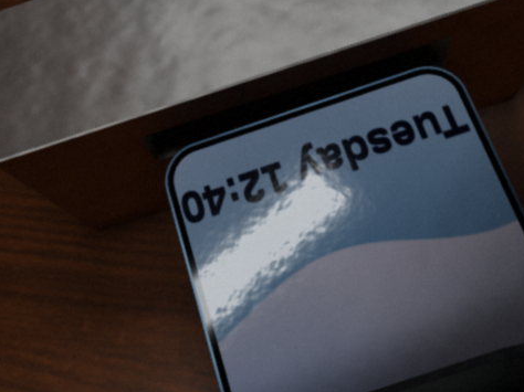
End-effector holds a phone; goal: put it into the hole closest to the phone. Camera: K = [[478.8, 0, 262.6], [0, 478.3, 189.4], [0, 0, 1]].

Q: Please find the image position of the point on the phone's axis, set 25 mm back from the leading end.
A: [336, 203]
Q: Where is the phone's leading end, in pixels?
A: [303, 111]
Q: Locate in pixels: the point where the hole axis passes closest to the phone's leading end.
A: [301, 116]
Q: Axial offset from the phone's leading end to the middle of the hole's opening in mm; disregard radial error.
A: 5 mm
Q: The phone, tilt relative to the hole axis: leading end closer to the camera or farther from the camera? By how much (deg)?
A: 9° closer
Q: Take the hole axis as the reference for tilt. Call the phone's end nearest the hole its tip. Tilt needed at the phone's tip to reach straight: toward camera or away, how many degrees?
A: Away, 9°
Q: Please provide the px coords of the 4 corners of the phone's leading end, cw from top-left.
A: [173, 148], [433, 60], [426, 76], [181, 158]
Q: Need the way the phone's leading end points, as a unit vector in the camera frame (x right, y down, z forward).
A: [-0.30, -0.92, 0.26]
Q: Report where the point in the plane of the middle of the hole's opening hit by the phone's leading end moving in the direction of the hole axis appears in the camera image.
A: [297, 97]
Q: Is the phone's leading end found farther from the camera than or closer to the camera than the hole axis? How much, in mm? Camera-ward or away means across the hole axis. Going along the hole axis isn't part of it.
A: 2 mm closer
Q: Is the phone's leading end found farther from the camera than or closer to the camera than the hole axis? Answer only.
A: Closer
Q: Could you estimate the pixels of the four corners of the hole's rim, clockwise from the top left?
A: [138, 138], [452, 35], [441, 69], [157, 161]
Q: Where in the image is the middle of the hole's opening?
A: [296, 102]
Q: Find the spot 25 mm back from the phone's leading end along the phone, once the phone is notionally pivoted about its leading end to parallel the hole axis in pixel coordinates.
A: [336, 198]
